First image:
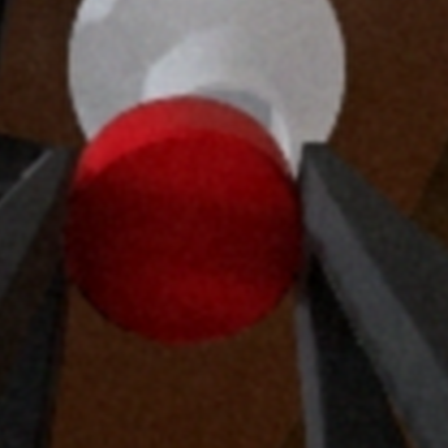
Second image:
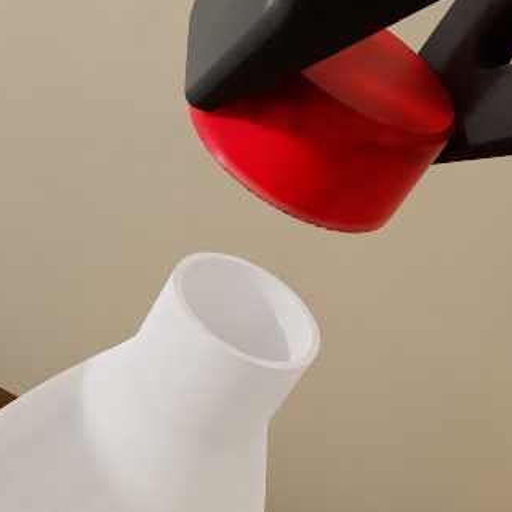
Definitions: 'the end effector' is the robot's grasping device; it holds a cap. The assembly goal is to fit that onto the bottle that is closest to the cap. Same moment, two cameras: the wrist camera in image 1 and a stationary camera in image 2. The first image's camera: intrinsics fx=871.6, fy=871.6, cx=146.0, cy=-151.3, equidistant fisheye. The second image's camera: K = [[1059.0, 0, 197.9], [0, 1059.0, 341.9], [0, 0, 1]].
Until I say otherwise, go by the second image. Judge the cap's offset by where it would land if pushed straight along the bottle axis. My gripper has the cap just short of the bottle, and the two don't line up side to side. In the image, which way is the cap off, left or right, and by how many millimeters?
Left, 6 mm
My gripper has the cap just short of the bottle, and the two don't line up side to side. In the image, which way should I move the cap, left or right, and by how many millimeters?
Right, 6 mm
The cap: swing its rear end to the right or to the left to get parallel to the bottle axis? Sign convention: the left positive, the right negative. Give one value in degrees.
2
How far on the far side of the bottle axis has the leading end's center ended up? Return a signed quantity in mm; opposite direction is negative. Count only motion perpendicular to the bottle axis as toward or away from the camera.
-4
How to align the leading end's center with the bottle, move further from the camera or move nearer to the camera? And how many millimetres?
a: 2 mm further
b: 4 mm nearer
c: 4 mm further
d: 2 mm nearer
c
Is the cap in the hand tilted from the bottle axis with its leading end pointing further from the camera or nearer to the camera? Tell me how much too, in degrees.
3° further
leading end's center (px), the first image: [183, 200]
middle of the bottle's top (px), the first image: [225, 151]
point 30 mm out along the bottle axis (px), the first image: [238, 205]
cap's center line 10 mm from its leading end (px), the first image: [184, 227]
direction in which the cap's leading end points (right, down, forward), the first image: [0.02, 0.03, 1.00]
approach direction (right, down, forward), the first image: [0.03, 0.09, 1.00]
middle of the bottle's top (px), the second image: [248, 307]
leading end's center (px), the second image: [292, 151]
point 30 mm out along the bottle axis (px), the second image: [352, 144]
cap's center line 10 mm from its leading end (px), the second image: [332, 90]
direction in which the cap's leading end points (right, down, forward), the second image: [-0.45, 0.65, 0.61]
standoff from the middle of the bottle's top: 26 mm
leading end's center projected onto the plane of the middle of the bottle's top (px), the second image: [204, 297]
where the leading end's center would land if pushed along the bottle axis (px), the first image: [181, 153]
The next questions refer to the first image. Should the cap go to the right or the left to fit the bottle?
It should go to the right.
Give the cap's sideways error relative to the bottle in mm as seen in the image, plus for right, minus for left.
-7 mm
